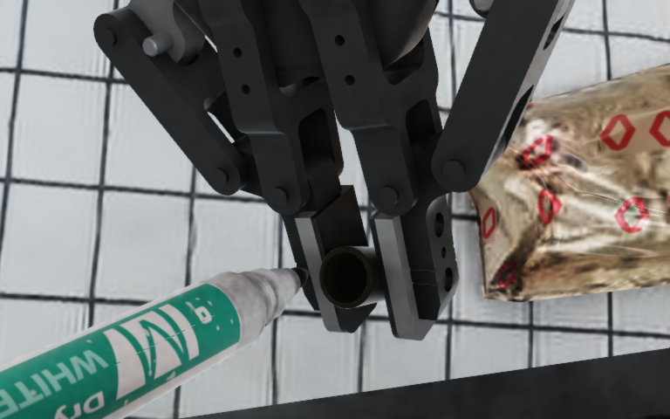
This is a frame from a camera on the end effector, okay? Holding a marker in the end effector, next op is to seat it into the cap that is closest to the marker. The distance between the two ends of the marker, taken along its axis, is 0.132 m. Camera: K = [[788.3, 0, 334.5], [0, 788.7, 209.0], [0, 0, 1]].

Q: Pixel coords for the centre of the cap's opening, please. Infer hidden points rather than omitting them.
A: (344, 277)
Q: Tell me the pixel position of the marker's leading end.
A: (306, 272)
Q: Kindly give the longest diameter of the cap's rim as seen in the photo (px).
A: 51
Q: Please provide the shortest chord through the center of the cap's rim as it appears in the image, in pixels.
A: 43
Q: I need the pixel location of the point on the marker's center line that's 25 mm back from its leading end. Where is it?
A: (243, 304)
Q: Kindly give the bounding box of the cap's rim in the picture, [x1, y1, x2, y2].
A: [323, 252, 366, 303]
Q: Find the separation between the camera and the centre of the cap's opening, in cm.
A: 20.3 cm
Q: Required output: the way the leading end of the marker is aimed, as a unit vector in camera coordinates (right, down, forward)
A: [0.49, -0.19, 0.85]
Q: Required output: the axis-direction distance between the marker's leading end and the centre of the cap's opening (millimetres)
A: 19
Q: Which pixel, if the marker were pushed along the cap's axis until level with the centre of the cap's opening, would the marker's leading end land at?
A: (348, 269)
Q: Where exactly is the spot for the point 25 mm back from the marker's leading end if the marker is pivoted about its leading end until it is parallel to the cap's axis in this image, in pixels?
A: (240, 278)
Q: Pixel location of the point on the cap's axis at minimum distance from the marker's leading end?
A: (303, 281)
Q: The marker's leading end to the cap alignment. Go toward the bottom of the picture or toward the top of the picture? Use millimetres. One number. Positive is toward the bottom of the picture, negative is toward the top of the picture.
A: 2
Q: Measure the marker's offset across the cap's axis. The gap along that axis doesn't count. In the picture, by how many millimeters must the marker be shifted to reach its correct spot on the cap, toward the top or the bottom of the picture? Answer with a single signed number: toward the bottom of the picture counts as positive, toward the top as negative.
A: +2 mm
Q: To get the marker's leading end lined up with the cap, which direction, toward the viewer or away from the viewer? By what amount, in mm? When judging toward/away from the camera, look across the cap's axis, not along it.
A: 1 mm away
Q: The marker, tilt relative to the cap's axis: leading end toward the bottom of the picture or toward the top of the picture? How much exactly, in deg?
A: 12 degrees up
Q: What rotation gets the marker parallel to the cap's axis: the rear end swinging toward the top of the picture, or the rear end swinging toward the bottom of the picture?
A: up
